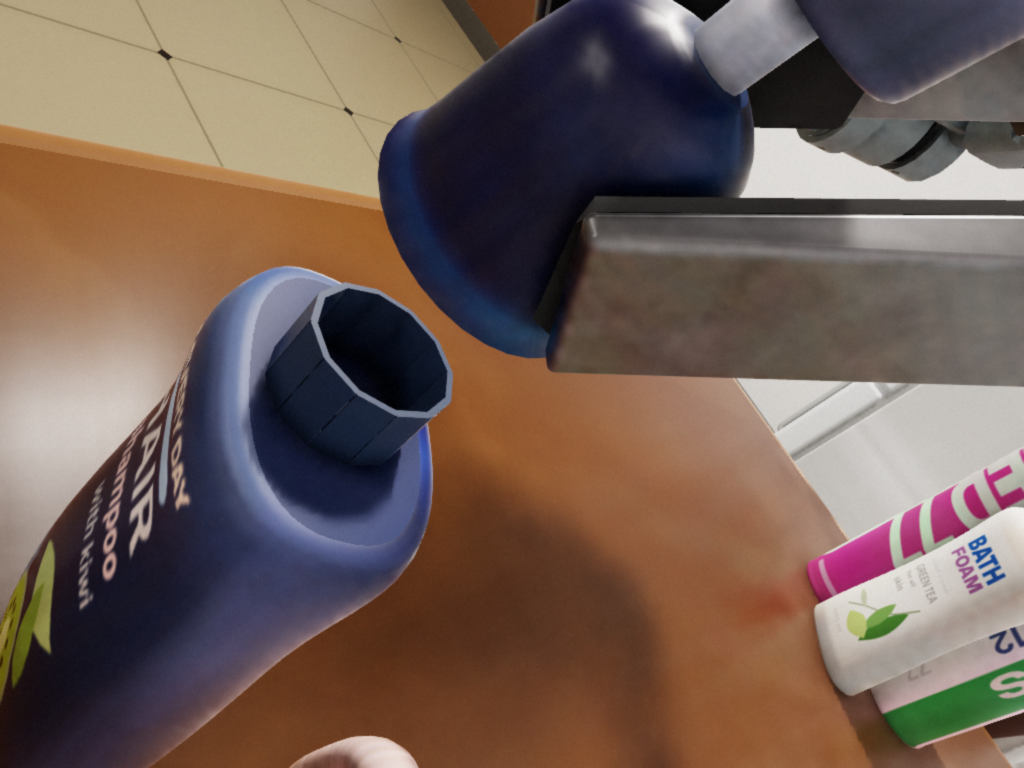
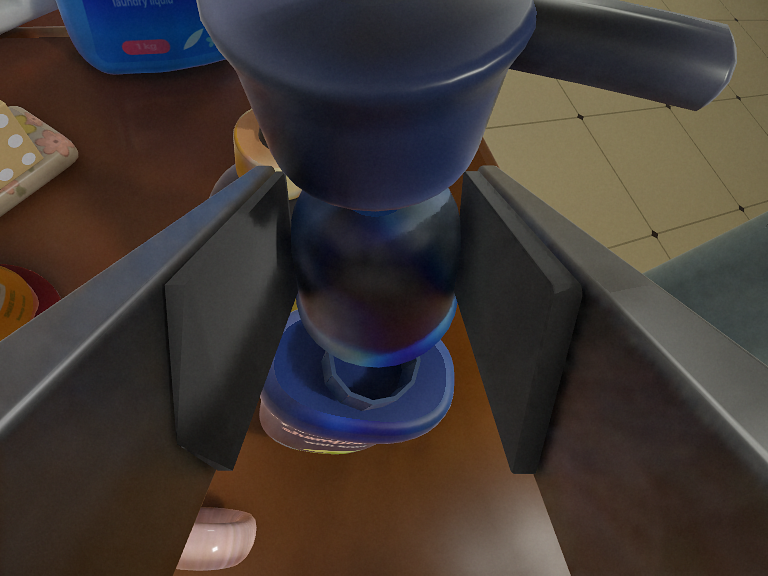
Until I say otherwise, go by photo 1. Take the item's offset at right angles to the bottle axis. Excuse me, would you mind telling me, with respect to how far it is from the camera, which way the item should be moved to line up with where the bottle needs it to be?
Farther from the camera

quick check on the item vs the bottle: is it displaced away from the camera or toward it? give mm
toward the camera, 12.3 mm

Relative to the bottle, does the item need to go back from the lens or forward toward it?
Back from the lens, 12.3 mm.

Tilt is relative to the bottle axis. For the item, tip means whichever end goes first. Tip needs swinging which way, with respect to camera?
Toward the camera.

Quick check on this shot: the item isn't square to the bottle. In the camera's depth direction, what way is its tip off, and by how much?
Away from the camera, 13°

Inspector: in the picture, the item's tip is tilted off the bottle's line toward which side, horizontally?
Left

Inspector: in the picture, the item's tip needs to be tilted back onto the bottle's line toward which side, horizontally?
Right
